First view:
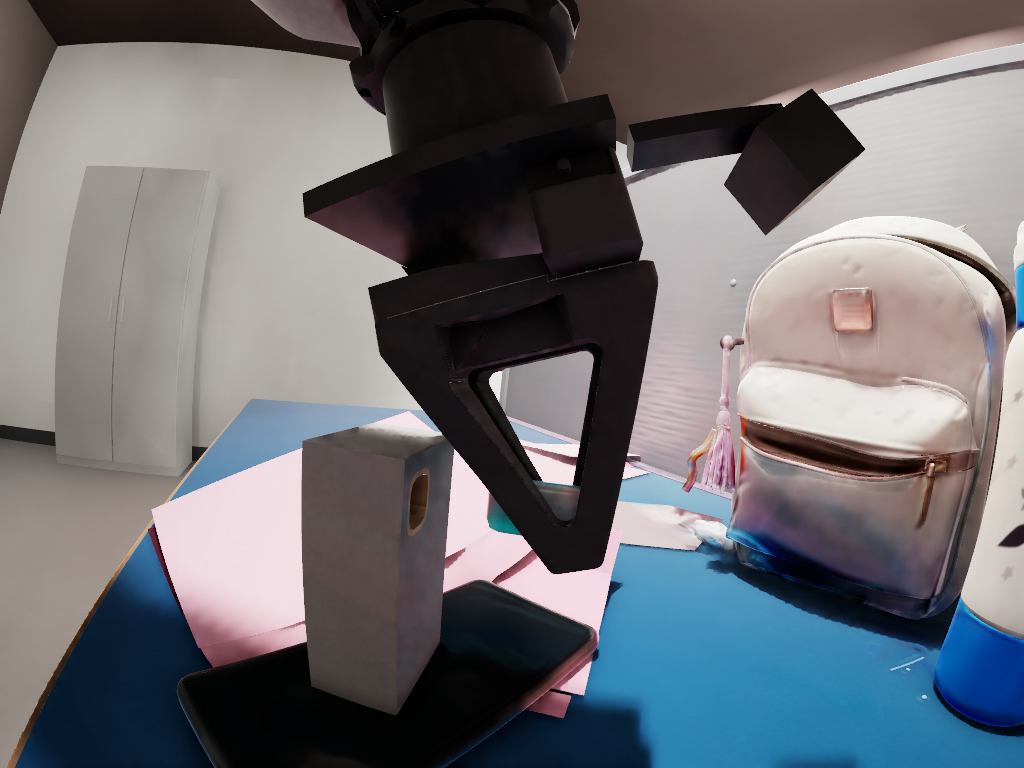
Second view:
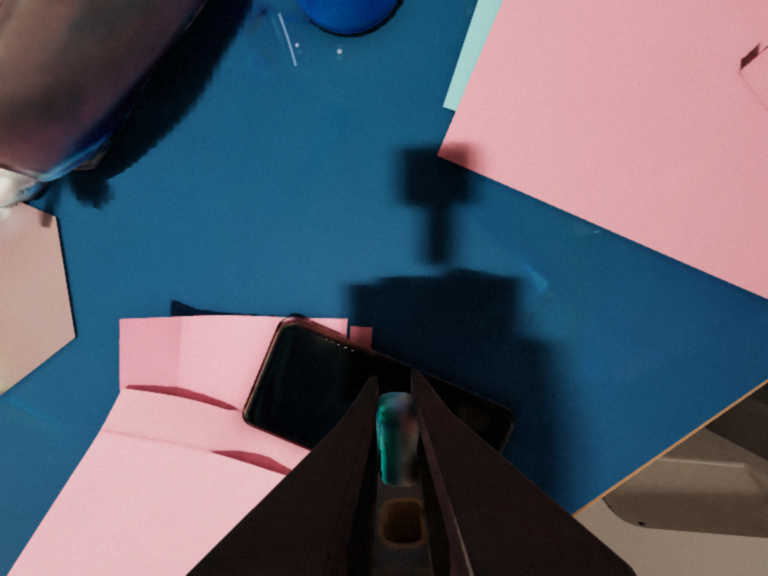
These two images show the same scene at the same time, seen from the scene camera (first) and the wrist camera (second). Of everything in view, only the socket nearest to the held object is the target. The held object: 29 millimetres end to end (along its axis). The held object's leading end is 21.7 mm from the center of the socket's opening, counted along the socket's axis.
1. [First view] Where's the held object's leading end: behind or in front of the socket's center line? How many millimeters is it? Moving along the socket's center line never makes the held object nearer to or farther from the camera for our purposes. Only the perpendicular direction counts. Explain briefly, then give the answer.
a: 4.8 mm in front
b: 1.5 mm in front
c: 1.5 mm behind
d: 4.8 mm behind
The first view: leading end at (490, 502), socket at (418, 501)
The second view: leading end at (399, 474), socket at (403, 520)
Let g be the gap along the axis, d the offset away from the first view's camera, and s the offset downward in the first view
s ≈ -3.4 mm
In the first view it looks 20.1 mm out along the axis: 0.95 g + 0.31 d = 20.1
In the second view it looks 0.2 mm across the axis (right is positive): -0.94 d + 0.35 s = 0.2
Solving: g = 21.6 mm, d = -1.5 mm
So: b

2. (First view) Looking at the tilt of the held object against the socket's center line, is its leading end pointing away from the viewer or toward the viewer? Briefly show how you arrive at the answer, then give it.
If it were straight, the held object would be seen about 81° from end-on
It's seen about 77° from end-on
Its back end leans 81 - 77 = 4° toward the viewer, so its leading end points away from the viewer
So: away
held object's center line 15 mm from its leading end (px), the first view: (541, 509)
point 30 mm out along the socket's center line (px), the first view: (517, 518)
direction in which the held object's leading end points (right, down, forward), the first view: [-0.97, -0.10, 0.20]
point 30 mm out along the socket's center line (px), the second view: (396, 445)
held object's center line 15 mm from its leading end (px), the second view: (398, 434)
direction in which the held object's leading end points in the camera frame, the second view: [0.04, 0.99, 0.10]
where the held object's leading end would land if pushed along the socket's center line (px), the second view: (404, 530)
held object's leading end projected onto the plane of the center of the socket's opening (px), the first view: (419, 490)

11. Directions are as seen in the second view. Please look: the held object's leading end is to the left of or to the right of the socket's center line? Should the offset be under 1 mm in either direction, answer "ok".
ok
